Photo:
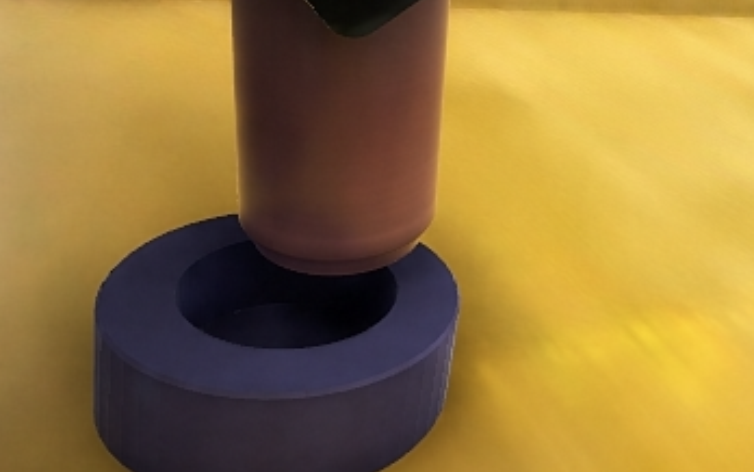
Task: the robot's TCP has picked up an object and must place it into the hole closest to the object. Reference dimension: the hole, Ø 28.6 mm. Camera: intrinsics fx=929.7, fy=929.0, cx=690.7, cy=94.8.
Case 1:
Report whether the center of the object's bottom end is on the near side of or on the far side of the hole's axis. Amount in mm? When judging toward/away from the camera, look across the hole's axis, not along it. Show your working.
Leading end at [340, 228], hole at [291, 287]
Gap along the axis ≈ 4.2 mm
Pushed straight in, it lands at [337, 253]
Its miss has a component of 35.3 px to the far side
Scale that way ≈ 3.66 px/mm
Offset = 35.3 / 3.66 = 9.6 mm
Final answer: 9.6 mm to the far side
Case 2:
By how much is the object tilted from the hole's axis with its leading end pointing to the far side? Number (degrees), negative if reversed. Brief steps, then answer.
If it were straight, the object would be seen about 61° from end-on
It's seen about 57° from end-on
Its upper end leans 61 - 57 = 4° to the near side, so its leading end points to the far side
Final answer: 4
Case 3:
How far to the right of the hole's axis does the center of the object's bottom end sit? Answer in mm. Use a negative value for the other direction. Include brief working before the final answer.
Leading end at [340, 228], hole at [291, 287]
Gap along the axis ≈ 4.2 mm
Pushed straight in, it lands at [337, 253]
Its miss has a component of 42.7 px right
Scale that way ≈ 7.36 px/mm
Offset = 42.7 / 7.36 = 5.8 mm
Final answer: 5.8
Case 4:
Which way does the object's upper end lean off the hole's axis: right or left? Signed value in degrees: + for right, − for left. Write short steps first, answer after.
Leading end at [340, 228]
20 mm back along its center line: [342, 109]
If it were straight, that would be at [353, 106]
The difference has a component of 10.5 px left
At about 7.47 px/mm, that's 10.5 / 7.47 = 1.4 mm
Its upper end leans asin(1.4 / 20) = 4° that way, so its leading end points right
Final answer: -4
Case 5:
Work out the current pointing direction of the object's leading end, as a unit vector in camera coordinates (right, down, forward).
[-0.17, 0.90, 0.40]
